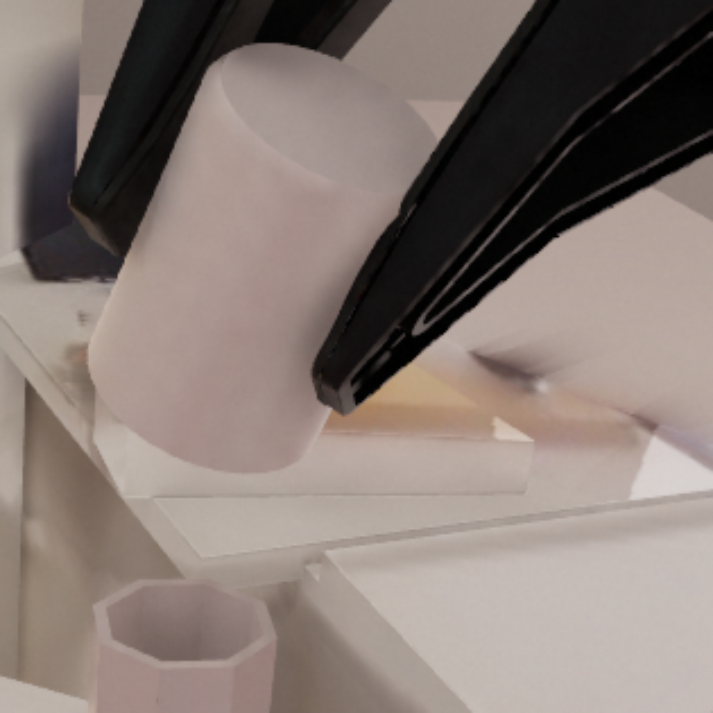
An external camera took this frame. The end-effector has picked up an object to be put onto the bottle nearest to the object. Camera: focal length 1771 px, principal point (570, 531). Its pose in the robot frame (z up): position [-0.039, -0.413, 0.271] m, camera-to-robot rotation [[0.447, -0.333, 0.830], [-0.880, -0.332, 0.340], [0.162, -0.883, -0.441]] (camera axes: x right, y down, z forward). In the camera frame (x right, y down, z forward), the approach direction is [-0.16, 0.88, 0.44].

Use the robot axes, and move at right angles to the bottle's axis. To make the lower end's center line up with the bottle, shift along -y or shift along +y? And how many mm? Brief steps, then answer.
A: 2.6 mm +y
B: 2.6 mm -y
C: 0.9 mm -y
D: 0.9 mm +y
Move right ≈ -0.3 mm, along [0.58, -0.81, 0.00]
Move farther from the camera ≈ -4.9 mm, along [0.81, 0.58, 0.00]
y: -0.3 × -0.81 + -4.9 × 0.58 = -2.6 mm
Answer: B
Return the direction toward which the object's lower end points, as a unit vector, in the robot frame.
[0.05, 0.38, -0.92]
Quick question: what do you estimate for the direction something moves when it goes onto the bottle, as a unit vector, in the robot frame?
[0.00, 0.00, -1.00]
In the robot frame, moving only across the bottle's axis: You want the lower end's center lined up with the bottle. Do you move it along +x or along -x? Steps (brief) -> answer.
Move right ≈ -0.3 mm, along [0.58, -0.81, 0.00]
Move farther from the camera ≈ -4.9 mm, along [0.81, 0.58, 0.00]
x: -0.3 × 0.58 + -4.9 × 0.81 = -4.1 mm
Answer: -x
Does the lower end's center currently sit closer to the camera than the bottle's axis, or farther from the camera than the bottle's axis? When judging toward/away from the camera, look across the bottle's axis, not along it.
farther
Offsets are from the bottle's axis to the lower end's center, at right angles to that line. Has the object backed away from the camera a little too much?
Yes
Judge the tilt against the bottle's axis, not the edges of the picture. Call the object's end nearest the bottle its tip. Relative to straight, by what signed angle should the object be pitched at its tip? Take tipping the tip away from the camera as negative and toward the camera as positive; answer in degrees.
+16°
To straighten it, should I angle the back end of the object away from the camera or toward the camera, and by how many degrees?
Away from the camera, 16 degrees
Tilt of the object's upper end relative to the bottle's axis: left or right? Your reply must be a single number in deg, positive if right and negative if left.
16
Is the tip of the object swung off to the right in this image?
No.
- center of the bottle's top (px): (185, 621)
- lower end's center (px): (206, 387)
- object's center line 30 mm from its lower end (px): (310, 166)
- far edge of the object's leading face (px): (220, 318)
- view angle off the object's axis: 53°
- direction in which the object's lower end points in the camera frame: [-0.46, 0.67, 0.58]
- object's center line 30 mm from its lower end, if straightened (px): (227, 112)
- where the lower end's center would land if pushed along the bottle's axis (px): (189, 600)
